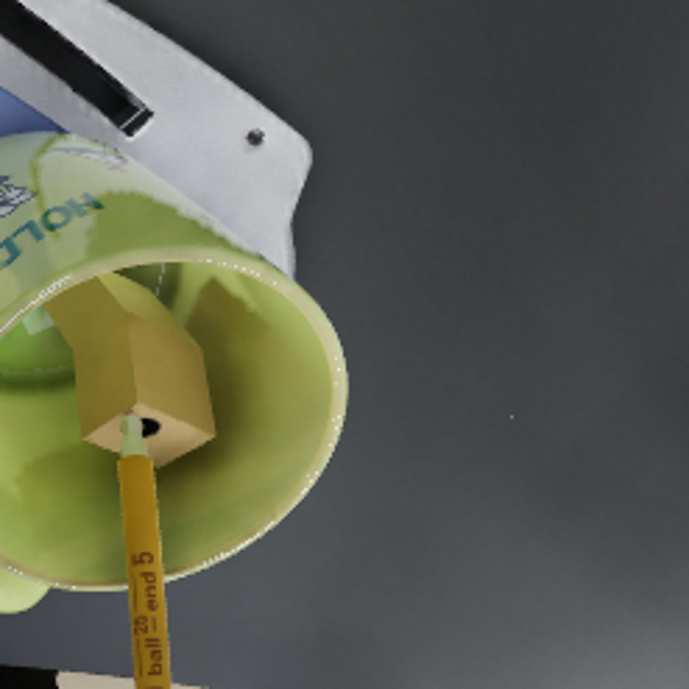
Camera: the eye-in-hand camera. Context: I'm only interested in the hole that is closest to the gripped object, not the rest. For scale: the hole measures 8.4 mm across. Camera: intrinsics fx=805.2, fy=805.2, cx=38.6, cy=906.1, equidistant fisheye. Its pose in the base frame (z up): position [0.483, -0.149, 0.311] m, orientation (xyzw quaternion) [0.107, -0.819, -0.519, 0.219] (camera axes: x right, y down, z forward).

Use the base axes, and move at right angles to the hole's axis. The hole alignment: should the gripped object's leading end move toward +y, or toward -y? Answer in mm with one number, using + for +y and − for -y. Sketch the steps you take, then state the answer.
Move to the right ≈ 2.0 mm, along [-0.79, -0.55, 0.27]
Move away from the viewer ≈ 7.8 mm, along [-0.61, 0.71, -0.34]
y: 2.0 × -0.55 + 7.8 × 0.71 = 4.4 mm
Final answer: 4.4
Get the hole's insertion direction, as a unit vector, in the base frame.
[0.00, -0.43, -0.90]
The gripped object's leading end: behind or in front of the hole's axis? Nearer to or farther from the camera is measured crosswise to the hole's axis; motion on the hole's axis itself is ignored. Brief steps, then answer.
Leading end at (130, 417), hole at (140, 427)
Gap along the axis ≈ 1.9 mm
Pushed straight in, it lands at (130, 411)
Its miss has a component of 17.7 px toward the viewer
Scale that way ≈ 2.28 px/mm
Offset = 17.7 / 2.28 = 7.8 mm
Final answer: in front
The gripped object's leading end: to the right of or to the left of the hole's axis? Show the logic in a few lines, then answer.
Leading end at (130, 417), hole at (140, 427)
Gap along the axis ≈ 1.9 mm
Pushed straight in, it lands at (130, 411)
Its miss has a component of 8.9 px to the left
Scale that way ≈ 4.41 px/mm
Offset = 8.9 / 4.41 = 2.0 mm
Final answer: left
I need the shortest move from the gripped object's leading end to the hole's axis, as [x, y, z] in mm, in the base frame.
[-6.3, 4.4, -2.1]
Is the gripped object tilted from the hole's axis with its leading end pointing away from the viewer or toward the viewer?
toward
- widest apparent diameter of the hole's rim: 37 px
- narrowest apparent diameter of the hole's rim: 19 px
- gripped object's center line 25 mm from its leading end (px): (140, 517)
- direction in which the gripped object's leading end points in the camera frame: [-0.06, -0.99, -0.12]
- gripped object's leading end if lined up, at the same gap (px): (141, 434)
